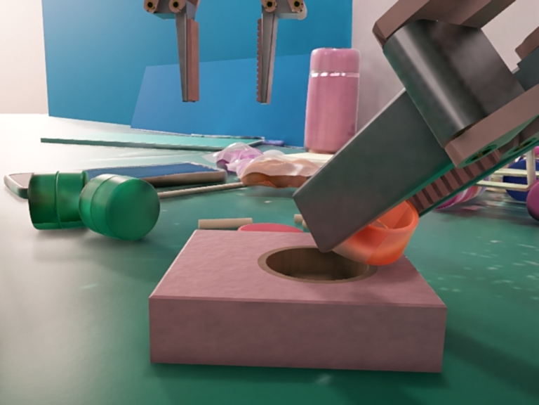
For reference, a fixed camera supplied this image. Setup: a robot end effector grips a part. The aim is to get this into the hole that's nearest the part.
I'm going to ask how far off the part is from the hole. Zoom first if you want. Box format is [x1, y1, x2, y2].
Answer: [170, 70, 490, 390]
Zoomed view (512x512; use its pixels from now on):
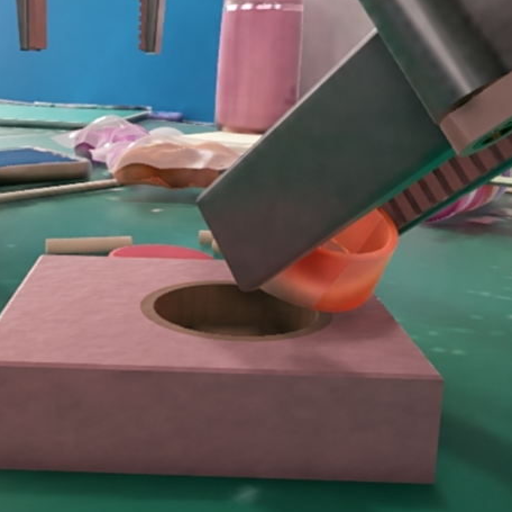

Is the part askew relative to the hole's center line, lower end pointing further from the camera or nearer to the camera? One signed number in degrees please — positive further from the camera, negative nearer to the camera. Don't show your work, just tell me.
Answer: 14.6

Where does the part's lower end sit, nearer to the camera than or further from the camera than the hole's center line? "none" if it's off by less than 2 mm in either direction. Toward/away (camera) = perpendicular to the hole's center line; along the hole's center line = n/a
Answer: further

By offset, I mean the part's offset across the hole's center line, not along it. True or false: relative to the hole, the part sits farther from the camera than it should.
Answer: True

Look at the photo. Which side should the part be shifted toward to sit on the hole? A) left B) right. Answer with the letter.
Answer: A

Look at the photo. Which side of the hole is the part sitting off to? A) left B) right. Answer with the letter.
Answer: B

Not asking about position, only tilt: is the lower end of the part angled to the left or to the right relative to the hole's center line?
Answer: left

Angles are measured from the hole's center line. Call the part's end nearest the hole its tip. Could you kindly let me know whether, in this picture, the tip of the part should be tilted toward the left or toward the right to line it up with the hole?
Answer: The tip should be tilted toward the right.
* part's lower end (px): [296, 267]
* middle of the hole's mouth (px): [234, 307]
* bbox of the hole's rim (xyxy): [153, 283, 318, 336]
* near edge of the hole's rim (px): [229, 335]
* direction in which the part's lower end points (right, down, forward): [-0.25, 0.85, 0.45]
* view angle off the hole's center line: 72.2°
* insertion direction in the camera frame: [-0.02, 0.98, 0.19]
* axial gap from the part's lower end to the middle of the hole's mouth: 7.1 mm
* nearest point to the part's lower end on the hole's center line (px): [236, 273]
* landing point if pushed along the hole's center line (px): [294, 299]
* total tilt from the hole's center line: 21.3°
